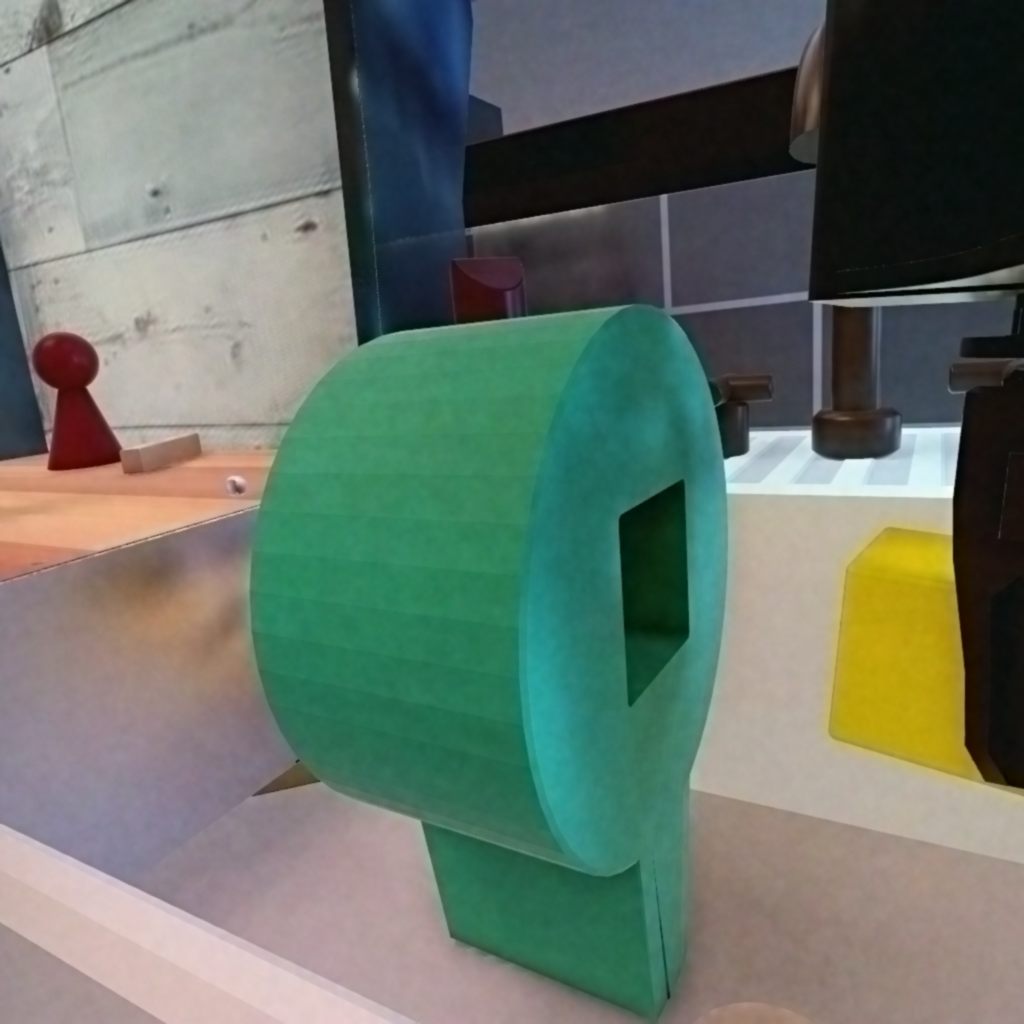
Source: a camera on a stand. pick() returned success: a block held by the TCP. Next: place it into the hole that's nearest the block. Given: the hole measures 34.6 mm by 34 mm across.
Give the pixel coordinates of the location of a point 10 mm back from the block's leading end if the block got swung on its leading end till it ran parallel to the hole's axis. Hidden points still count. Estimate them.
[927, 632]
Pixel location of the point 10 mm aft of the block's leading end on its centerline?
[925, 639]
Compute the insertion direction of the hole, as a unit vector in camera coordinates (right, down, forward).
[-0.86, -0.04, 0.51]
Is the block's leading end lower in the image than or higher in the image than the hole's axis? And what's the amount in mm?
Lower, 4 mm
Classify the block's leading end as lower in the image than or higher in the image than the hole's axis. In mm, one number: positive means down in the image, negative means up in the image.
4
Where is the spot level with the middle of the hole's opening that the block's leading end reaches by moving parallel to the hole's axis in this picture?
[659, 604]
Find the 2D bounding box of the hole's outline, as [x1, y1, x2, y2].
[618, 477, 689, 709]
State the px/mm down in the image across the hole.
5.4
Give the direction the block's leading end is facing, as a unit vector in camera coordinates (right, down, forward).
[-0.80, -0.14, 0.58]
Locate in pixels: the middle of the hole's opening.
[658, 584]
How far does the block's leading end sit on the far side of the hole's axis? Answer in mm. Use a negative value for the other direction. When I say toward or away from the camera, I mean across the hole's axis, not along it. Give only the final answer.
1
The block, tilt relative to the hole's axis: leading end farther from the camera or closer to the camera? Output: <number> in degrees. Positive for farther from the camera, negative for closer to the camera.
4.3
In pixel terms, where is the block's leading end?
[856, 625]
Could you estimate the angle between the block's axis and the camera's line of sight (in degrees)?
80.7°
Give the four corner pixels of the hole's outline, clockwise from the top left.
[618, 516], [684, 477], [689, 636], [628, 709]
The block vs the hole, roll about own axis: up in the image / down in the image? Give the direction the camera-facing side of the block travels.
Up
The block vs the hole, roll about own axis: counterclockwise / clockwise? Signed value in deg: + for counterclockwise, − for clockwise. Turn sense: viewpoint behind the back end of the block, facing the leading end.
-1.6
